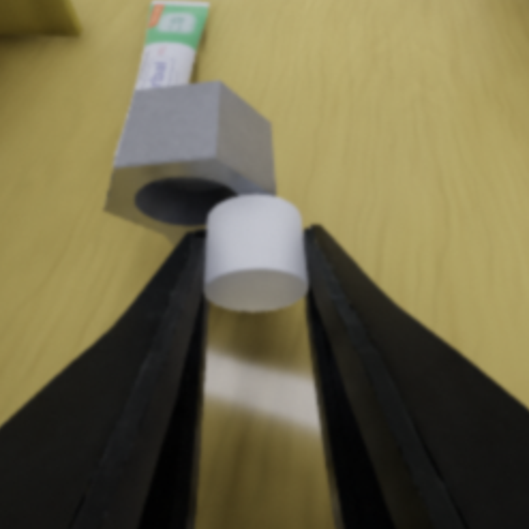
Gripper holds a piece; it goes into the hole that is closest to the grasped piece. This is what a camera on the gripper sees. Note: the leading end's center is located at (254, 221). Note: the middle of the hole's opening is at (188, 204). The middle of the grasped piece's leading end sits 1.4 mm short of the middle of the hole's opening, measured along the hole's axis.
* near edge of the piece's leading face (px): (258, 193)
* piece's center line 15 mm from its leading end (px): (255, 278)
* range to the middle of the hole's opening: 9.8 cm
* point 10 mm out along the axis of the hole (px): (184, 243)
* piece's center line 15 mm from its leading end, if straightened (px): (256, 281)
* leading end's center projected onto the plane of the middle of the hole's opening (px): (254, 216)
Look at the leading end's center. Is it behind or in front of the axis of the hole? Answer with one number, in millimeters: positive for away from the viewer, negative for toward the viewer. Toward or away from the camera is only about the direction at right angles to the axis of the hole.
6.7
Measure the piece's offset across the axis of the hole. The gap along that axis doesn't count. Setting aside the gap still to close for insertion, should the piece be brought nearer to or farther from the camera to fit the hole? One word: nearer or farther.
nearer
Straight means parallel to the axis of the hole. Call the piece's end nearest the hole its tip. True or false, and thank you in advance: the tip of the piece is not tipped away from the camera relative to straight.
False
